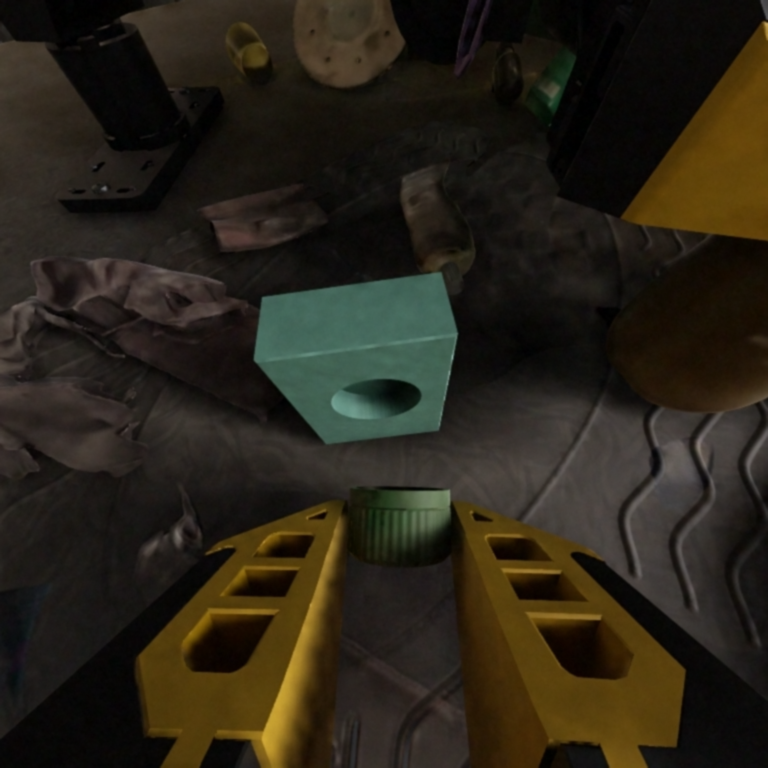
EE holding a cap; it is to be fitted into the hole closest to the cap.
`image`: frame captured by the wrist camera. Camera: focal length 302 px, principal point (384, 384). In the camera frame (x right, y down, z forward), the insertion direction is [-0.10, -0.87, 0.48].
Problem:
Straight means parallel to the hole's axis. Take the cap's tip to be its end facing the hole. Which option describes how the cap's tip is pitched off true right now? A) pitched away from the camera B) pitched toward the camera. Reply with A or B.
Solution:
B

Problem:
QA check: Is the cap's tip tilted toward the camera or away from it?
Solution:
The tip is tilted 12° toward the camera.

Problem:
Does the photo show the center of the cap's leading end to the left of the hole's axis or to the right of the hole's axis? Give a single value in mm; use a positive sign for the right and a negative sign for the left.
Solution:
4

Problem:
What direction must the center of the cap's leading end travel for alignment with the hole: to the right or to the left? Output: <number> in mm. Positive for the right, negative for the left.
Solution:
-4

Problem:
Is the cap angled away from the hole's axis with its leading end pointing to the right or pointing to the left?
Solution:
Right

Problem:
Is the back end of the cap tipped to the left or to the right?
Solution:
left

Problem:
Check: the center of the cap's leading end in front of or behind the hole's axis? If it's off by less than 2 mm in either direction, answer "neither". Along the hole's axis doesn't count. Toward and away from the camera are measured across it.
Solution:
neither
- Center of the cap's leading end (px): (399, 488)
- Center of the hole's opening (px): (376, 401)
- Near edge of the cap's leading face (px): (399, 490)
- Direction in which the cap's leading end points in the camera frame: [0.02, -0.96, 0.29]
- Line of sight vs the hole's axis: 64°

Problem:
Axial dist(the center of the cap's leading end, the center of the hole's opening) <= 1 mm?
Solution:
No
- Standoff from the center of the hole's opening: 29 mm
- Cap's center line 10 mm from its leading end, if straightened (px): (403, 526)
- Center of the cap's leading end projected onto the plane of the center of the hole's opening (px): (389, 399)
